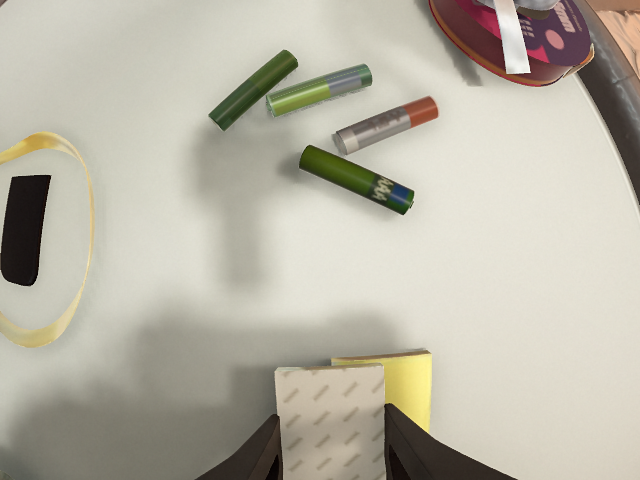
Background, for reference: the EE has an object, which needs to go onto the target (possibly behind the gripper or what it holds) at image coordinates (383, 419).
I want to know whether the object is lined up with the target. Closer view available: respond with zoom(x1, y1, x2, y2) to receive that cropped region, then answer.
zoom(130, 150, 460, 480)
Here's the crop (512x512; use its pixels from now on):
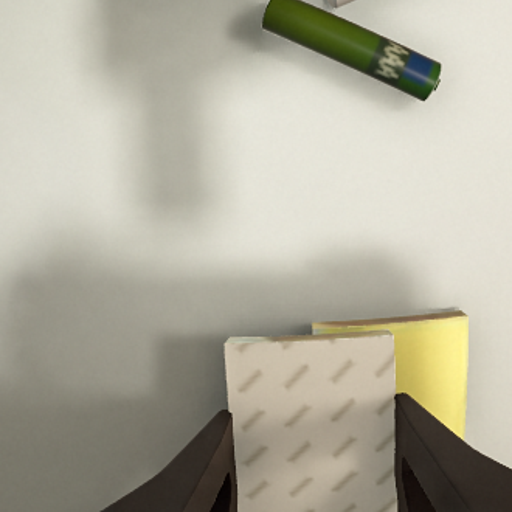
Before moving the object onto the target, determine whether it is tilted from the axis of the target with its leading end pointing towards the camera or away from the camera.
away
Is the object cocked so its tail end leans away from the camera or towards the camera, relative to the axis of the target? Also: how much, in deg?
towards, 7 degrees
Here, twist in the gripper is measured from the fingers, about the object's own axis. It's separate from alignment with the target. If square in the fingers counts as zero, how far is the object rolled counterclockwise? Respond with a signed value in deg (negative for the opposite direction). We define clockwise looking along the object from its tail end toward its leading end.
1
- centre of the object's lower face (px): (314, 435)
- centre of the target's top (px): (392, 417)
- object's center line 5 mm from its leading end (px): (314, 443)
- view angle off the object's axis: 22 degrees
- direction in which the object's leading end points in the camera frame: [0.02, 0.21, 0.98]
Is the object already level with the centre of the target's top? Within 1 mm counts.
no
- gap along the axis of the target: 8 mm
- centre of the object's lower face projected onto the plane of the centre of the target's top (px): (313, 421)
